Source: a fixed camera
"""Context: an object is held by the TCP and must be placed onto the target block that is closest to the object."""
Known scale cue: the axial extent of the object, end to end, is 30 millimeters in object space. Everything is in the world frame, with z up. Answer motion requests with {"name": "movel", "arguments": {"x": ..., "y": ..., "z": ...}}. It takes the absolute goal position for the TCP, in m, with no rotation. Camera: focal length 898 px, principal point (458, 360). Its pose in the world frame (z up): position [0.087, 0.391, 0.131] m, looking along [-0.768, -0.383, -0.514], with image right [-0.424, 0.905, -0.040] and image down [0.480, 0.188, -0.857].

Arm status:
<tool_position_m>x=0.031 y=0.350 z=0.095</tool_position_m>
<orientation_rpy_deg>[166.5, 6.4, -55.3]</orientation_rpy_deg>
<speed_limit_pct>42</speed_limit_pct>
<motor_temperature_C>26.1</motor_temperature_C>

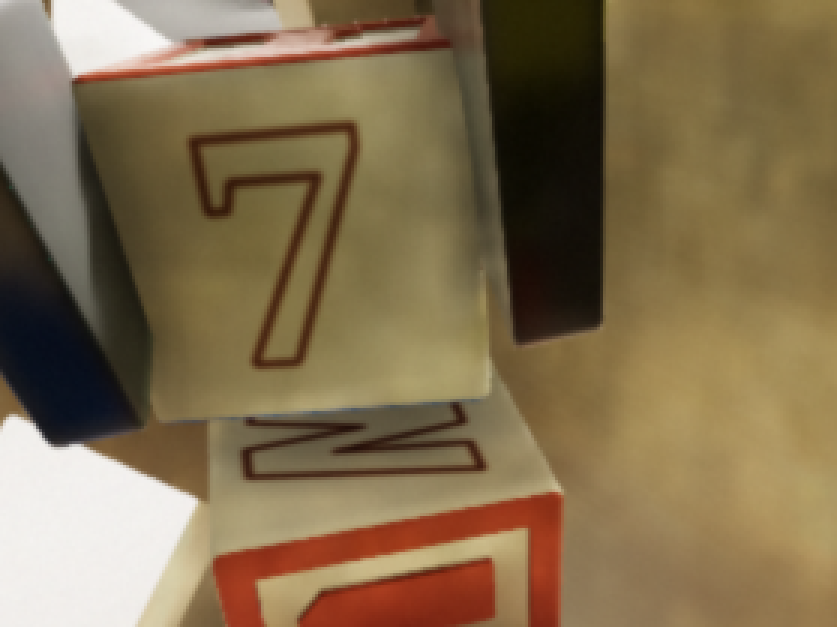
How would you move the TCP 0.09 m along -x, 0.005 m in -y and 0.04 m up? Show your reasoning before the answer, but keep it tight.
Now at x=0.031 y=0.350 z=0.095
Move by x=-0.090 y=-0.005 z=0.040
x: 0.031 - 0.090 = -0.059
y: 0.350 - 0.005 = 0.345
z: 0.095 + 0.040 = 0.135
Final answer: {"name": "movel", "arguments": {"x": -0.059, "y": 0.345, "z": 0.135}}
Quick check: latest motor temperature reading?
26.1 C
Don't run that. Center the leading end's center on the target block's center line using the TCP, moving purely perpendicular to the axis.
{"name": "movel", "arguments": {"x": 0.038, "y": 0.357, "z": 0.095}}
